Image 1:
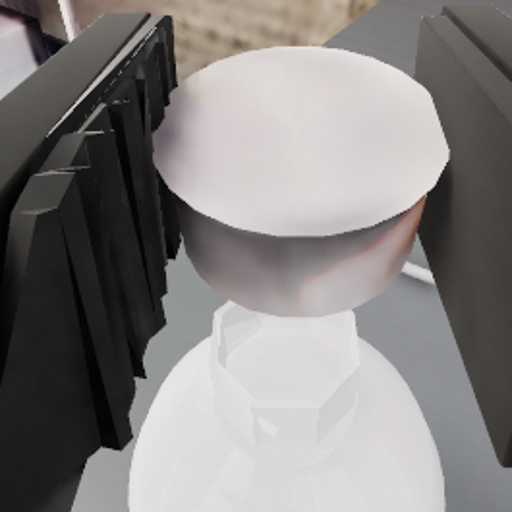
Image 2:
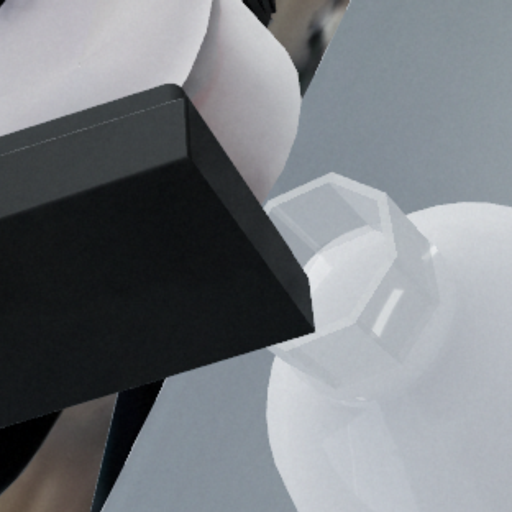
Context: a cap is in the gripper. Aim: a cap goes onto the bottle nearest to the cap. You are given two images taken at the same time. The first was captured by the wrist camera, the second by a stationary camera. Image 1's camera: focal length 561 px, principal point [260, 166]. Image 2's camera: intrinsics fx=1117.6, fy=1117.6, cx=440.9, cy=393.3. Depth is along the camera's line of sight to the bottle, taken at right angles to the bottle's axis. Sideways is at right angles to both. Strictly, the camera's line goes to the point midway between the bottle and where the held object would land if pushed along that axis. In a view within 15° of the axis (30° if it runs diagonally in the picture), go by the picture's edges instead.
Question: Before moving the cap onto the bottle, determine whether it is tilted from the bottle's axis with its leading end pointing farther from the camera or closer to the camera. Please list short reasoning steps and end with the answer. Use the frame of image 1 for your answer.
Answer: If it were straight, the cap would be seen about 45° from end-on
It's seen about 42° from end-on
Its rear end leans 45 - 42 = 3° closer to the camera, so its leading end points farther from the camera
So: Farther

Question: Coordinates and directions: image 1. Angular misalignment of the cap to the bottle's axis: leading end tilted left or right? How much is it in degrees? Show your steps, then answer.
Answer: Leading end at [296, 217]
10 mm back along its center line: [297, 164]
If it were straight, that would be at [297, 161]
The difference has a component of 0.3 px left
At about 7.99 px/mm, that's 0.3 / 7.99 = 0.0 mm
Its rear end leans asin(0.0 / 10) = 0° that way
So: 0°

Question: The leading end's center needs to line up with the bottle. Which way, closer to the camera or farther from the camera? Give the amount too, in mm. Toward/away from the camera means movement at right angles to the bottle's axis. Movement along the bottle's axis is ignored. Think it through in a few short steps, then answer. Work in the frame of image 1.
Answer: Image 1: leading end at [296, 217], bottle at [284, 337]
Image 2: leading end at [181, 149], bottle at [309, 259]
Let g be the gap along the axis, d the offset away from image 1's camera, and s the offset to the right in image 1
s ≈ 1.8 mm
In image 1 it looks 15.7 mm out along the axis: 0.55 g + 0.84 d - 0.01 s = 15.7
In image 2 it looks 18.2 mm out along the axis: 0.69 g - 0.39 d - 0.61 s = 18.2
Solving: g = 28.1 mm, d = 0.3 mm
So: Closer, 0.3 mm
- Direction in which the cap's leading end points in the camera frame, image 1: [0.04, 0.73, 0.68]
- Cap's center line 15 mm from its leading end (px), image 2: [83, 68]
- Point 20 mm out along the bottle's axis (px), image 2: [221, 178]
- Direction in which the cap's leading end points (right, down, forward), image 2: [0.46, 0.36, 0.81]
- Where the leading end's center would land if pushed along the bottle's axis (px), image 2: [313, 269]
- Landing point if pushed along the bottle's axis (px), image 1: [294, 335]

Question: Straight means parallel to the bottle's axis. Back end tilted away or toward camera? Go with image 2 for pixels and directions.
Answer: away
